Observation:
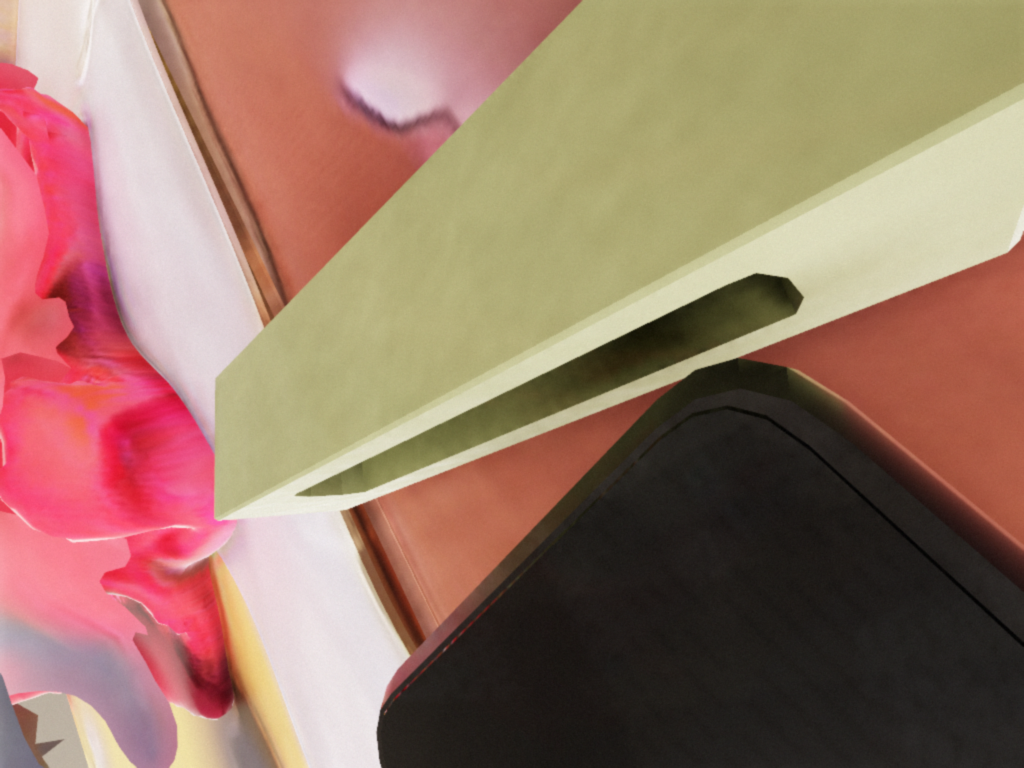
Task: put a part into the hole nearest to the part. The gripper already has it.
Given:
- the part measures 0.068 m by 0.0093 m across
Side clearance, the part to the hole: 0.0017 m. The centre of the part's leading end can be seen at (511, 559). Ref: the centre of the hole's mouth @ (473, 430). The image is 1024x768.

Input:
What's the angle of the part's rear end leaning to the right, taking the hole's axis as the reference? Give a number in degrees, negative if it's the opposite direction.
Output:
20
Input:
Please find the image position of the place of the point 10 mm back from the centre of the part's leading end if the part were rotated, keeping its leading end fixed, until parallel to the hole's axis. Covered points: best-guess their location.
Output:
(530, 660)
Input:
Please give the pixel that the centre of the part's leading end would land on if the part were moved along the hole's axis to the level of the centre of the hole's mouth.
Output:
(486, 428)
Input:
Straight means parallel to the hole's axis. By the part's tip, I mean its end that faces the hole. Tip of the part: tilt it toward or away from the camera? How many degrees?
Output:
Toward, 15°
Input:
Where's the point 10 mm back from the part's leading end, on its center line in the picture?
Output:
(563, 647)
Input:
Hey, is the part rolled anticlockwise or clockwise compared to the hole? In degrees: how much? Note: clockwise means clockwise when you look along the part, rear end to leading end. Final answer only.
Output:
anticlockwise, 2°
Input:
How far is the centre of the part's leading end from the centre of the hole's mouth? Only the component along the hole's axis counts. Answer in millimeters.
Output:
15.0 mm
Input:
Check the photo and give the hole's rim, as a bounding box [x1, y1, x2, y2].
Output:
[287, 261, 812, 498]
